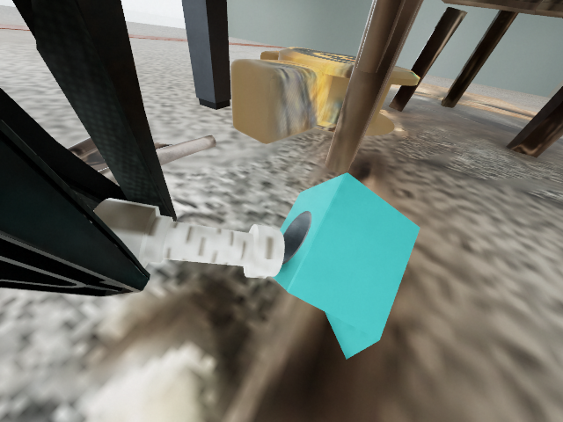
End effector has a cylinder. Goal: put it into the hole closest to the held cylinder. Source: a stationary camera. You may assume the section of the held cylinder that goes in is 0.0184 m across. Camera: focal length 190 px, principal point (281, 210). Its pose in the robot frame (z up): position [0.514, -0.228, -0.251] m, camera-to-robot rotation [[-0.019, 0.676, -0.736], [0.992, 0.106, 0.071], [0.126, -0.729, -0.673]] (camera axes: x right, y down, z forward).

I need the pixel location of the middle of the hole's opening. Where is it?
(292, 236)
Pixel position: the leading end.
(276, 252)
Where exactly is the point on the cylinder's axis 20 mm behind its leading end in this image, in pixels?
(221, 246)
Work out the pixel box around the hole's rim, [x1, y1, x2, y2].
[277, 213, 309, 262]
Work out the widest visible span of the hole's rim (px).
55
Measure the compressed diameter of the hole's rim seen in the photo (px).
19
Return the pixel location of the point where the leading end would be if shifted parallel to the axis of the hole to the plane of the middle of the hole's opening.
(286, 259)
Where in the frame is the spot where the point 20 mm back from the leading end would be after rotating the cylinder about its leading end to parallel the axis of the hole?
(229, 226)
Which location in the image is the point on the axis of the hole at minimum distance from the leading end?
(282, 230)
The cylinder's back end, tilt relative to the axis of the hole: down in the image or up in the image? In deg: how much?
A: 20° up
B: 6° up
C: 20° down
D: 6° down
C
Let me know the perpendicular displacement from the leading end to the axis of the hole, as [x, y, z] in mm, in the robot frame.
[-10.9, 2.3, 0.5]
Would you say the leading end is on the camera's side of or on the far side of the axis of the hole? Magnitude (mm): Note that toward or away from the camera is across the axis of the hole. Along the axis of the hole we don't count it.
6.9 mm to the camera's side
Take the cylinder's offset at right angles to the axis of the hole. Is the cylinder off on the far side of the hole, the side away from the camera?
No
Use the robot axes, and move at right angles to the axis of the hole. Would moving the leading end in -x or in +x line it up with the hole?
-x
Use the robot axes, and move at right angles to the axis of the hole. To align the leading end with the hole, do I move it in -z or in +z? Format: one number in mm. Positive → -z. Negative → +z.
-0.5
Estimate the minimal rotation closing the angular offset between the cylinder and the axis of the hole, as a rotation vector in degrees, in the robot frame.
[-10, -7, -18]
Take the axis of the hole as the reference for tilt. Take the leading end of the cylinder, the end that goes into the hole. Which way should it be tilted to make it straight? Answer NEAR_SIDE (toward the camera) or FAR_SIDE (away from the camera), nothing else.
NEAR_SIDE
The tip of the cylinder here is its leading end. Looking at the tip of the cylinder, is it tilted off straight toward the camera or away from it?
Away
